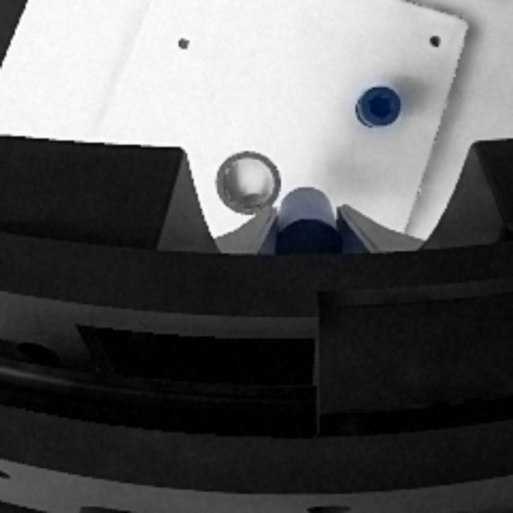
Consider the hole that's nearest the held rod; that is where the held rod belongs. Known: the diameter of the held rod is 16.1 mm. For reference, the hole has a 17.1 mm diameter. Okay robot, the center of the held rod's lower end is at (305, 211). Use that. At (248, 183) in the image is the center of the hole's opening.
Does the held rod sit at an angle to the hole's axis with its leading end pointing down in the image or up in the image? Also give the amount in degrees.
Up, 4.8°

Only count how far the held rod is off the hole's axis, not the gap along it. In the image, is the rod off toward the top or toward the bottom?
Bottom

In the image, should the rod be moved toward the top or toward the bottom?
Top
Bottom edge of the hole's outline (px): (248, 208)
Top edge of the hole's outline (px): (248, 158)
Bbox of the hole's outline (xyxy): [222, 158, 273, 208]
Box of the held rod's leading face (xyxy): [279, 186, 331, 236]
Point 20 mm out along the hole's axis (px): (242, 187)
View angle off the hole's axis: 6.1°
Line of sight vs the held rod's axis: 11.2°

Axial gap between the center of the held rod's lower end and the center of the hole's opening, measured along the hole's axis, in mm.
Can't tell exactly when looking along the axis: probably 4 to 26 mm. A look from the side would help.
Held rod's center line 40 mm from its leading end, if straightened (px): (306, 229)
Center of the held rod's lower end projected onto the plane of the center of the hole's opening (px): (305, 206)
